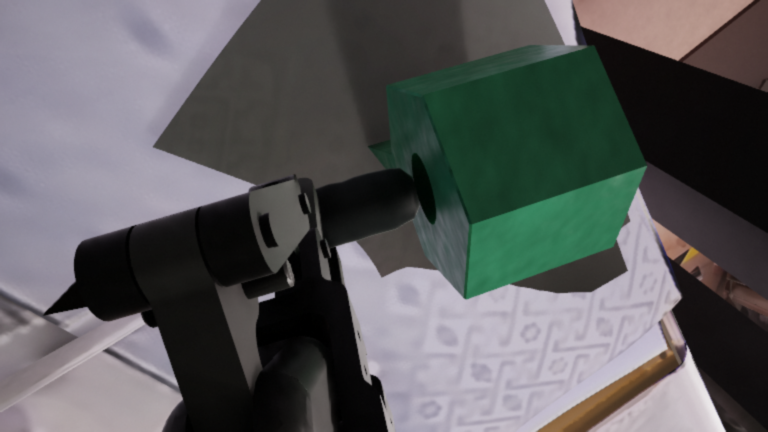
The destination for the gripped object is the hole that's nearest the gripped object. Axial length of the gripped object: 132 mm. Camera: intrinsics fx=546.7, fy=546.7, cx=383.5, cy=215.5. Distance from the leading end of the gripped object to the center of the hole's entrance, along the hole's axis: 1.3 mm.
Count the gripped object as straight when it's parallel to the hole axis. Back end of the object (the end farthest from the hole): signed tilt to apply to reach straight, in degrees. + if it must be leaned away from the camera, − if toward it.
-6.6°
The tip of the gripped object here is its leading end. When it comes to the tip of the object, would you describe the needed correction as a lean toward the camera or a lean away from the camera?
Away
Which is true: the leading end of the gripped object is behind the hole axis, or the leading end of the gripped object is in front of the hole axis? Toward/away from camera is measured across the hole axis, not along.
behind
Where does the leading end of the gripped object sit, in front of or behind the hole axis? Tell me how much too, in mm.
6.2 mm behind
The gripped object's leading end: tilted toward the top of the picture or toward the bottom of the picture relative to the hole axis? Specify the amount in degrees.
2.0 degrees down
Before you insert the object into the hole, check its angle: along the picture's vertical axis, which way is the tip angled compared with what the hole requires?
Down
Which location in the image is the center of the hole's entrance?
[423, 189]
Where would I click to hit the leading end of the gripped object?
[415, 192]
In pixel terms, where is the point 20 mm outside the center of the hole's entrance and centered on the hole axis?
[366, 207]
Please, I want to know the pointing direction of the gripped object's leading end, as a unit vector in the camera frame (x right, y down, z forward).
[0.96, -0.27, 0.05]
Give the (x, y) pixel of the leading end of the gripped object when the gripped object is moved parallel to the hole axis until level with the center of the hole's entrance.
[419, 191]
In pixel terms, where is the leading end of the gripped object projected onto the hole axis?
[419, 190]
